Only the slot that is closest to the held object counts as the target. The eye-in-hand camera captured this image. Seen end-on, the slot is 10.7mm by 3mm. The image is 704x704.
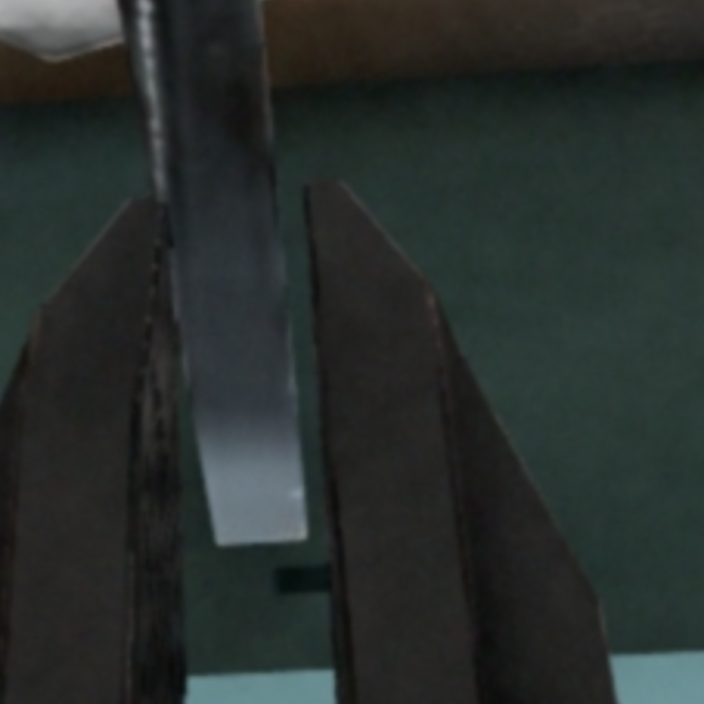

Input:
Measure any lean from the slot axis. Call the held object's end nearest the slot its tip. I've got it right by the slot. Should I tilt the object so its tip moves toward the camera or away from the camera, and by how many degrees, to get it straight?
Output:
Tip away from the camera, 8°

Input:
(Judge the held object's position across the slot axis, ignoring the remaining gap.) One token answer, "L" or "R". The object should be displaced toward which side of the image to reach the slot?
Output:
R

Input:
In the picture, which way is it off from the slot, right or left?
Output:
left

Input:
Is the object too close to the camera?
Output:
No.

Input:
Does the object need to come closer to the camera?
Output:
Yes.
